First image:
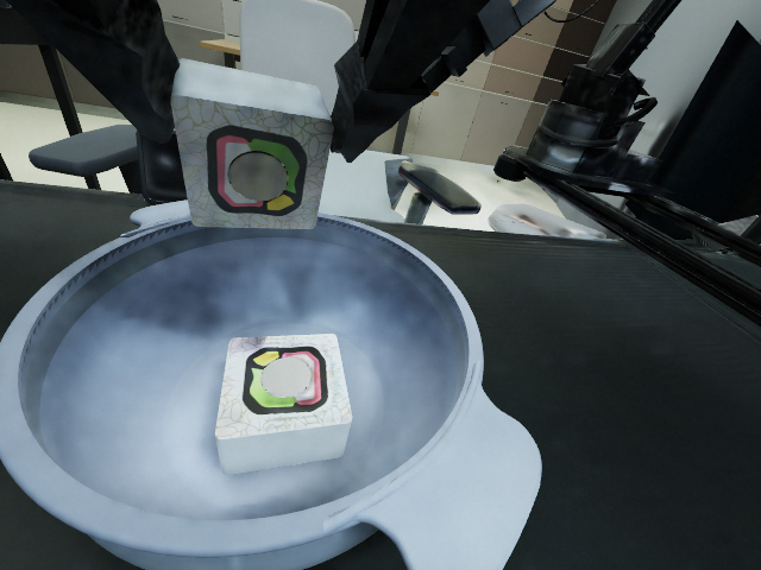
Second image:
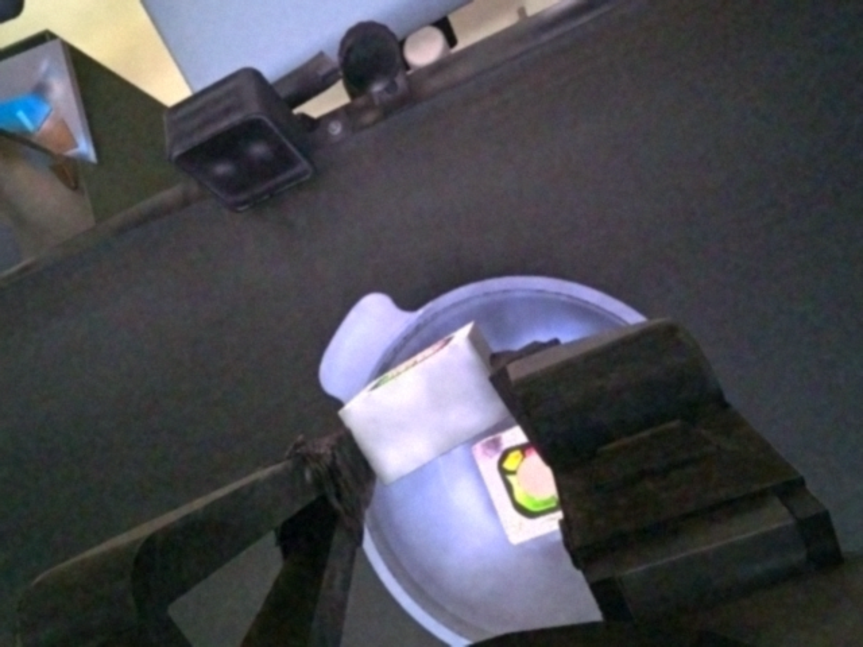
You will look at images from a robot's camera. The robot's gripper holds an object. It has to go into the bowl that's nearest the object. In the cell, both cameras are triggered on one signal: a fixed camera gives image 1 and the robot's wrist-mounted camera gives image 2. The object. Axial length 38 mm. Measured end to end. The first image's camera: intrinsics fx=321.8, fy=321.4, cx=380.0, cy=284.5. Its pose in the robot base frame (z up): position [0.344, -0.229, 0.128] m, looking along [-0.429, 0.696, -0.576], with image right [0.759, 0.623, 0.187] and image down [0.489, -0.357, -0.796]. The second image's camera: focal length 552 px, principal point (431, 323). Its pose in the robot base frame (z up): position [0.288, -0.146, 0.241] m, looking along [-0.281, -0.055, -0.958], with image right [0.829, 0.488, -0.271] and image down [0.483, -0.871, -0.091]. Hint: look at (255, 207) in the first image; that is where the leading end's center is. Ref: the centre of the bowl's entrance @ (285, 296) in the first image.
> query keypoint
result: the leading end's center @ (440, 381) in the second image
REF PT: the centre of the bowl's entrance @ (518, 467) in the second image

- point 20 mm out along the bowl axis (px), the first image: (286, 237)
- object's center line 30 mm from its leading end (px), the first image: (256, 119)
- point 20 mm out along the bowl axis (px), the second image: (510, 479)
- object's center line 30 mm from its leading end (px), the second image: (427, 406)
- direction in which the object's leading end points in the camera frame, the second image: [0.13, -0.10, 0.99]
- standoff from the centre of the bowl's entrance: 13 mm
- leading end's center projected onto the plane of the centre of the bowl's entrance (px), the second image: (450, 381)
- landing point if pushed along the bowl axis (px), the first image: (257, 239)
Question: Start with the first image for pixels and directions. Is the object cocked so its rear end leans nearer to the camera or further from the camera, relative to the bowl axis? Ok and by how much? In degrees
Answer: nearer, 14°
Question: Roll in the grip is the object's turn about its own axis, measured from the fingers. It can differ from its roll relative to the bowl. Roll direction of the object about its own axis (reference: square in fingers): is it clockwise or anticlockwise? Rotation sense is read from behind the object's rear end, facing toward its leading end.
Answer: anticlockwise
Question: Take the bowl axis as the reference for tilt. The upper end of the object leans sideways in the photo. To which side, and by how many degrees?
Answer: Right, 3°
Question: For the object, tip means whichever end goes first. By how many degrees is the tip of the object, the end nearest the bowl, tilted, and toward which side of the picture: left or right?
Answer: 3° to the left
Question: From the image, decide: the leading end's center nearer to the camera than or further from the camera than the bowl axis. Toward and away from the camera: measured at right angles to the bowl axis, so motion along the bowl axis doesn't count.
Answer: further
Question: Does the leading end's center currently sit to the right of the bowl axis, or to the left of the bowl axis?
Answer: left
